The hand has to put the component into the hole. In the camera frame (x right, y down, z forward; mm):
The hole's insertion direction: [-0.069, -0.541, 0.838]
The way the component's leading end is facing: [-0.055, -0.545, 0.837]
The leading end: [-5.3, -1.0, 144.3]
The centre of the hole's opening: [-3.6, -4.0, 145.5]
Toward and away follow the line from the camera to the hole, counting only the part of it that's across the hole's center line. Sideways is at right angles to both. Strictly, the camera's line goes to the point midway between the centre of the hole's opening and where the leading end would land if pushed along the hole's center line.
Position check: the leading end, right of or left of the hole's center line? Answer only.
left
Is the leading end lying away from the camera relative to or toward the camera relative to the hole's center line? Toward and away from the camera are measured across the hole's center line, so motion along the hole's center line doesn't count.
away
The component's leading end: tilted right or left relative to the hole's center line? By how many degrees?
1° right
